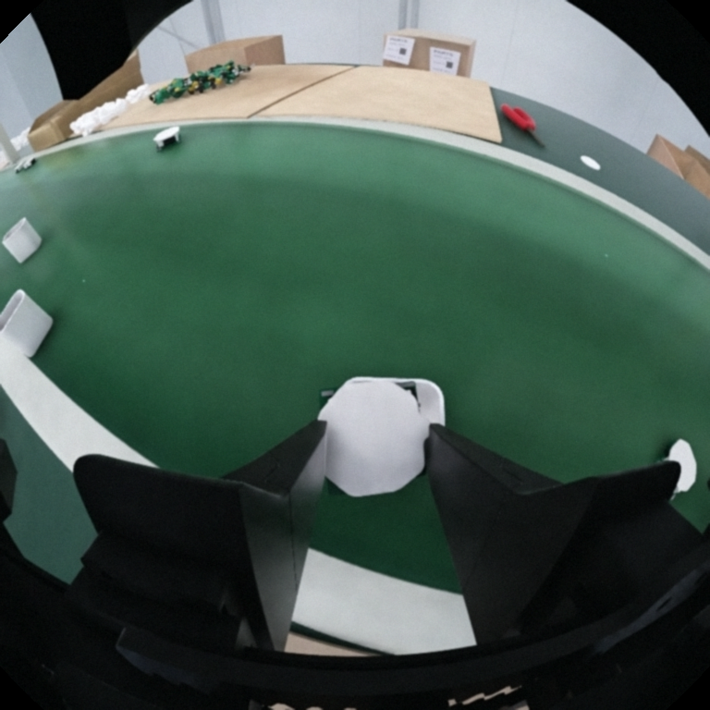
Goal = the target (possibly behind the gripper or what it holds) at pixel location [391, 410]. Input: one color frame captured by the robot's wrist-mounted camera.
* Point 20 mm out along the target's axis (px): [397, 391]
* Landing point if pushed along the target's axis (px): [372, 441]
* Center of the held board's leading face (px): [372, 437]
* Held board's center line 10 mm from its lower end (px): [376, 436]

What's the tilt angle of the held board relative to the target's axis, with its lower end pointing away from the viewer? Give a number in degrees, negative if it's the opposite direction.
11

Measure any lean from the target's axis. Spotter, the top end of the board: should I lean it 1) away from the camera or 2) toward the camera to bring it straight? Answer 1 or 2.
1
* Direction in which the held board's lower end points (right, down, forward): [-0.07, 0.25, 0.96]

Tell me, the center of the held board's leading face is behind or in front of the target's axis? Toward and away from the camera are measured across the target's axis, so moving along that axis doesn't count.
In front
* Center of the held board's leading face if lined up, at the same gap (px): [393, 404]

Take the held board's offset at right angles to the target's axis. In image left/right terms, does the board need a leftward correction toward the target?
No

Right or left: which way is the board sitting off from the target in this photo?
left

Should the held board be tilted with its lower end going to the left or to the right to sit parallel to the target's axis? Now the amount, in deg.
Right, 8 degrees

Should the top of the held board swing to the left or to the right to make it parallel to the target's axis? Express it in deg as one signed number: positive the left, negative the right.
8
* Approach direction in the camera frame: [0.01, 0.46, 0.89]
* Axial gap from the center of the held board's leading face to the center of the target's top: 7 mm
